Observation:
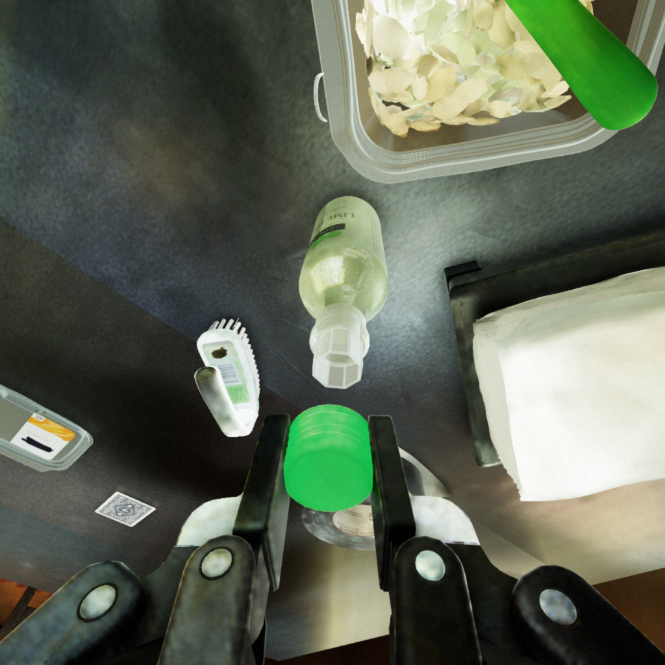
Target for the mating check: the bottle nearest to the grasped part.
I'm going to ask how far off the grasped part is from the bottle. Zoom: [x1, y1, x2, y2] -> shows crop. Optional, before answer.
[210, 300, 440, 530]
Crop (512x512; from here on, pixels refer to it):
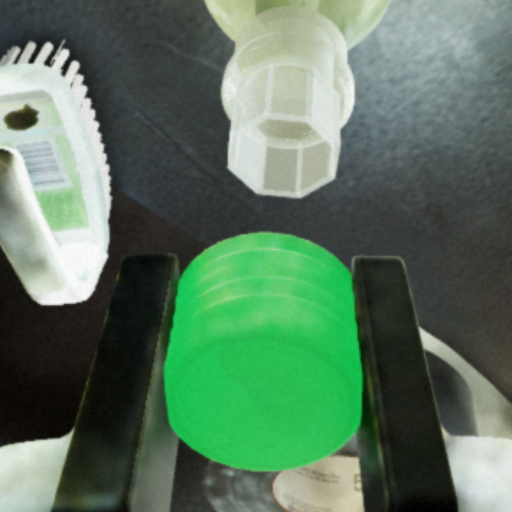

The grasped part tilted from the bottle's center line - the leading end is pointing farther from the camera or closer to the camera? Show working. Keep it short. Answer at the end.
Leading end at (268, 299)
10 mm back along its center line: (265, 354)
If it were straight, that would be at (263, 363)
The difference has a component of 7.8 px closer to the camera
At about 4.7 px/mm, that's 7.8 / 4.7 = 1.7 mm
Its tail end leans asin(1.7 / 10) = 10° that way, so its leading end points farther from the camera
=> Farther

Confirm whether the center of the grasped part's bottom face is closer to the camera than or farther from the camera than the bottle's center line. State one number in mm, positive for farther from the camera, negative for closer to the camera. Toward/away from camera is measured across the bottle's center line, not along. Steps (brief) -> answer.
Leading end at (268, 299), bottle at (283, 156)
Gap along the axis ≈ 31.2 mm
Pushed straight on, it lands at (280, 149)
Its miss has a component of 7.2 px closer to the camera
Scale that way ≈ 4.4 px/mm
Offset = 7.2 / 4.4 = 1.6 mm
=> -1.6

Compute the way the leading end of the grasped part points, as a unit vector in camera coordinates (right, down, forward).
[0.03, -0.44, 0.90]

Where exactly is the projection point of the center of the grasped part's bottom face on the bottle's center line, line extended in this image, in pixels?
(272, 307)
